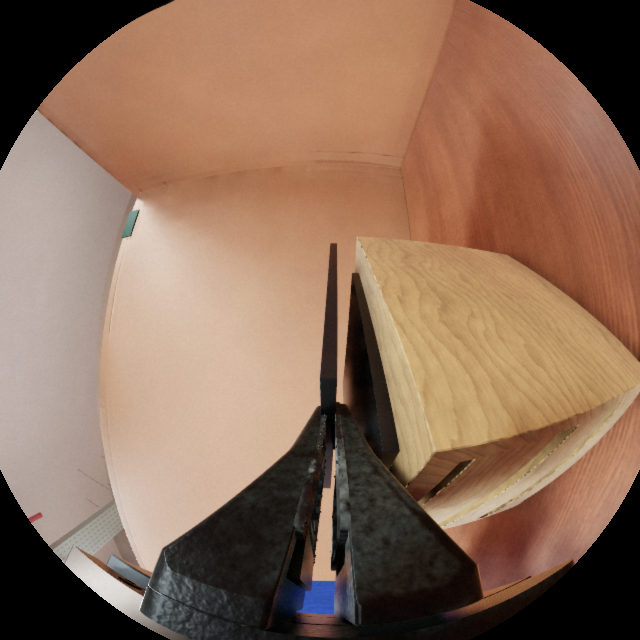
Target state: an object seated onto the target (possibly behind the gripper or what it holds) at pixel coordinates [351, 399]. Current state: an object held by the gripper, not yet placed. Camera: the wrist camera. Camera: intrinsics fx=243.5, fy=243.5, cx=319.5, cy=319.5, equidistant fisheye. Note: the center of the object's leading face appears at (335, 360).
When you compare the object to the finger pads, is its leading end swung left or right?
right
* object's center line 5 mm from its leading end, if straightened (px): (327, 360)
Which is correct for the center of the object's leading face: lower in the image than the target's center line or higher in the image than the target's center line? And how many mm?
24.2 mm higher
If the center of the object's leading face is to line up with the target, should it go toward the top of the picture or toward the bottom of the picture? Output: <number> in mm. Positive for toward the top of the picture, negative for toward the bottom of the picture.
-24.2
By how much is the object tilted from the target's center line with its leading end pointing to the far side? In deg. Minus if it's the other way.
-1.6
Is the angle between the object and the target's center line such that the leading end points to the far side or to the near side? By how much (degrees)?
1.6° to the near side
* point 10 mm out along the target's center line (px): (335, 399)
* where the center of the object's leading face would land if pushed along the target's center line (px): (351, 361)
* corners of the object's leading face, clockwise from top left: (337, 243), (337, 378), (330, 488), (334, 355)
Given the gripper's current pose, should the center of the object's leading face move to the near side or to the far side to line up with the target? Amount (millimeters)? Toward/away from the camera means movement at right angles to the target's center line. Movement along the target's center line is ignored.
Can't tell exactly from this view: probably between 12.0 mm to the near side and 8.0 mm to the far side. I'd look again from closer, or from another side.
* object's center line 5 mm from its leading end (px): (327, 360)
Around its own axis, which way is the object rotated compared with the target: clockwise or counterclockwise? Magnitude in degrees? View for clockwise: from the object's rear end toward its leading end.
2.5° clockwise
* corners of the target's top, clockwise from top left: (351, 272), (382, 452), (345, 524), (342, 384)
